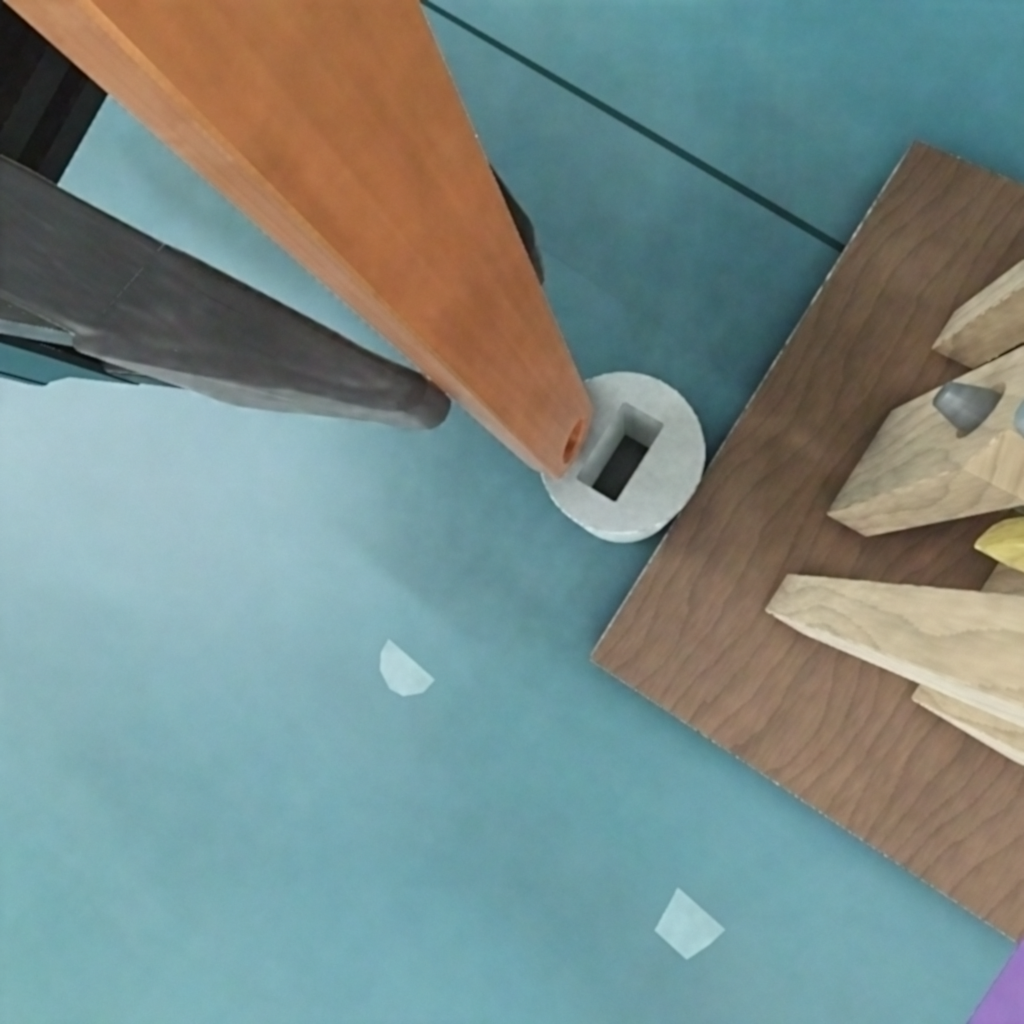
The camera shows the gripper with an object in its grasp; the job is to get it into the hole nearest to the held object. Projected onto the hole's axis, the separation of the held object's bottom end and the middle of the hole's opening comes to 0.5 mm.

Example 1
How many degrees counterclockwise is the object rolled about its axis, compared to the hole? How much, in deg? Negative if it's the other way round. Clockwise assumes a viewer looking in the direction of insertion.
7
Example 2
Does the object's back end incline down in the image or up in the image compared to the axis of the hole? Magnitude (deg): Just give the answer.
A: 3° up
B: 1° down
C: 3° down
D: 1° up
A
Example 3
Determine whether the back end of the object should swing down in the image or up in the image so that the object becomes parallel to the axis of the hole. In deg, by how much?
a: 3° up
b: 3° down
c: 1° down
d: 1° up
b
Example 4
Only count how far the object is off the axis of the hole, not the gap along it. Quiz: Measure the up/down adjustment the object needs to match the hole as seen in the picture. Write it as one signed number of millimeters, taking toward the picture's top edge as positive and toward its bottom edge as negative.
-1.8 mm
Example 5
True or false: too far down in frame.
False
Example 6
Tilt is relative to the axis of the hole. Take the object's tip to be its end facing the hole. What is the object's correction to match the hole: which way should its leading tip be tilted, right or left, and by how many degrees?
Left, 4 degrees
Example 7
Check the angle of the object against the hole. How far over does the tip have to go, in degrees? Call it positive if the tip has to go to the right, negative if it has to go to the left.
-4°
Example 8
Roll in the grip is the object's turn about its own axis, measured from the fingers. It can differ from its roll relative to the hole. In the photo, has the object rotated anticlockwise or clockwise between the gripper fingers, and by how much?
It has rotated 7° anticlockwise between the fingers.
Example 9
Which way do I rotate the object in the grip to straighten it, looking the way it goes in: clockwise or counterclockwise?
clockwise
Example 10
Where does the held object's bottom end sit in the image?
(565, 443)
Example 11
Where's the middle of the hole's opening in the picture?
(619, 451)
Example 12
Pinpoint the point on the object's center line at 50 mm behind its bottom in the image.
(485, 331)
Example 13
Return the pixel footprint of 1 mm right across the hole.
5.6
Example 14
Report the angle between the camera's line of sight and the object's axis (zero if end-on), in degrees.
17°
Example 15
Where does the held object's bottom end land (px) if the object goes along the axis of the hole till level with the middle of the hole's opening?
(565, 444)
